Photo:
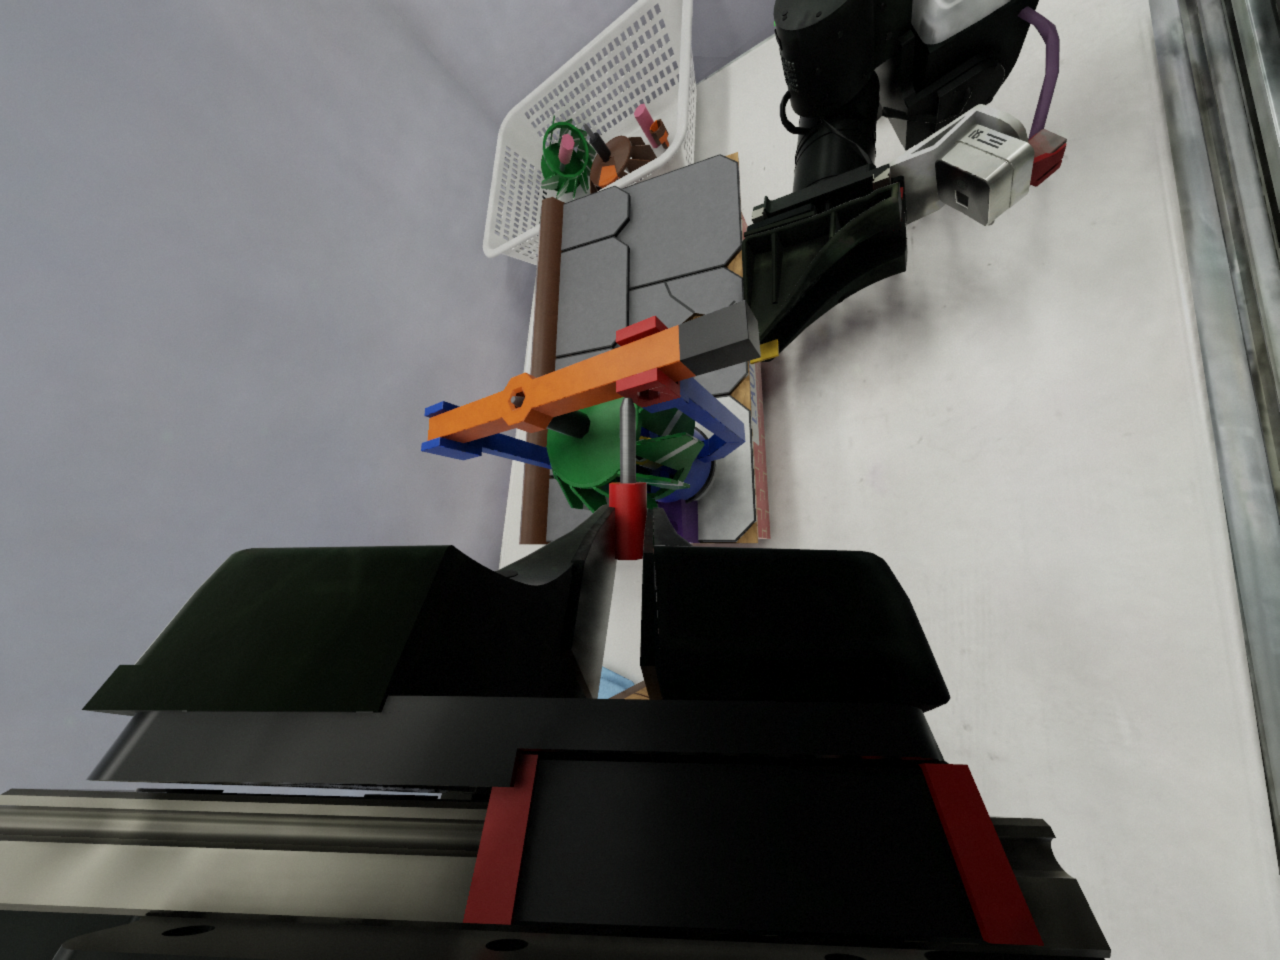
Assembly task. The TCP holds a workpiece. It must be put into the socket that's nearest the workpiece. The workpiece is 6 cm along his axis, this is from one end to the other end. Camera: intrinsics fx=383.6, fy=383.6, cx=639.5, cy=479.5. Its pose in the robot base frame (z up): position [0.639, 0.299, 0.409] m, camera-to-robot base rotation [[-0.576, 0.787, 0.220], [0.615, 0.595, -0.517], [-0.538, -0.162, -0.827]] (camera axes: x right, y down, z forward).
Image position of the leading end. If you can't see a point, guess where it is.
(627, 398)
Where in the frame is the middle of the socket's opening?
(648, 395)
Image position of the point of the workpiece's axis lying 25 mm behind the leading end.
(628, 464)
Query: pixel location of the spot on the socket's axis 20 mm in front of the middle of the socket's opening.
(649, 445)
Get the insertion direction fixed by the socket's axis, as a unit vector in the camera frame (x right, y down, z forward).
[-0.02, -0.98, 0.20]
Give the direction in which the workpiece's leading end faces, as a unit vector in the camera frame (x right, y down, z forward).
[-0.01, -1.00, -0.04]
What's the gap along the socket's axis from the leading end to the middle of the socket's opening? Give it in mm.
1.5 mm
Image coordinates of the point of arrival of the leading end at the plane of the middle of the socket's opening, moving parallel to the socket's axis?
(627, 394)
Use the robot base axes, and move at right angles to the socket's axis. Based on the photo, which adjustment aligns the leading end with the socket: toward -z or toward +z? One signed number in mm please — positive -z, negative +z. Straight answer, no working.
5.2
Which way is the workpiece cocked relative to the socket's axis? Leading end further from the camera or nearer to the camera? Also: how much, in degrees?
13.4° nearer
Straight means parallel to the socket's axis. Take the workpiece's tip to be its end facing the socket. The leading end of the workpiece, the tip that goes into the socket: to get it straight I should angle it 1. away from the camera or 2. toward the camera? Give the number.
1
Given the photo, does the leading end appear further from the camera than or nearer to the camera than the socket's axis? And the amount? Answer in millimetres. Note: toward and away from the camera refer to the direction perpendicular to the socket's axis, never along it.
1.1 mm nearer
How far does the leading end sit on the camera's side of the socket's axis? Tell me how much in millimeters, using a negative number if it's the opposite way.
1.1
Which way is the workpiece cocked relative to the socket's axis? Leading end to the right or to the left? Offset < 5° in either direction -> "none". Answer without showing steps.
none
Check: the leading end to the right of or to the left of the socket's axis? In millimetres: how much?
8.0 mm left
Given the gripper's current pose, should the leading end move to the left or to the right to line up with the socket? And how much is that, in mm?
8.0 mm right
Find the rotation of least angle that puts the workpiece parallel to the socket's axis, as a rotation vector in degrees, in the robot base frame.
[8, -8, 8]
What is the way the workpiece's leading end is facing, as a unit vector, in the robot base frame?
[-0.79, -0.58, 0.19]
